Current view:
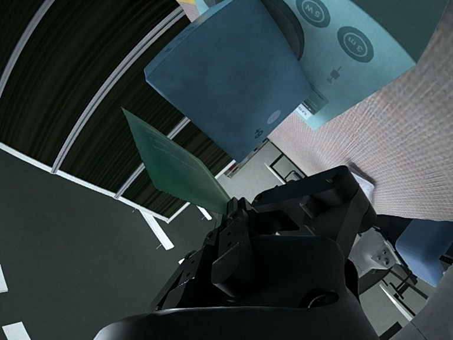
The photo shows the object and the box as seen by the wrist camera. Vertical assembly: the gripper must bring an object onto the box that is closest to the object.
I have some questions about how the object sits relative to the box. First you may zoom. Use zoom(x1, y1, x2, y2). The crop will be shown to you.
zoom(100, 30, 370, 300)
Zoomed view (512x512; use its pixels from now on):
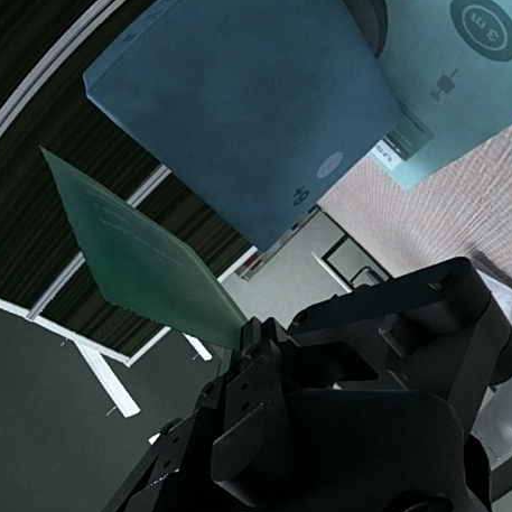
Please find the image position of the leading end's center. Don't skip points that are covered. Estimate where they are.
(169, 256)
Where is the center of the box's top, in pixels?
(164, 156)
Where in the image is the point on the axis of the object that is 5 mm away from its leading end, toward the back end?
(160, 265)
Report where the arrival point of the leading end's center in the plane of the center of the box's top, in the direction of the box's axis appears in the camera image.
(216, 208)
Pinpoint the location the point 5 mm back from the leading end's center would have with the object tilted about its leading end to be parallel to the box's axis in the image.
(160, 265)
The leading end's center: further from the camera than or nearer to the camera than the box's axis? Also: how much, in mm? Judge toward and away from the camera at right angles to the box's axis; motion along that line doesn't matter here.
Can't tell exactly from this view: somewhere between 21.0 mm nearer and 4.0 mm nearer. A closer look or another angle would help.
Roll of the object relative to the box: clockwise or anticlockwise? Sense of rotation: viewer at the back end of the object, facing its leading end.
clockwise
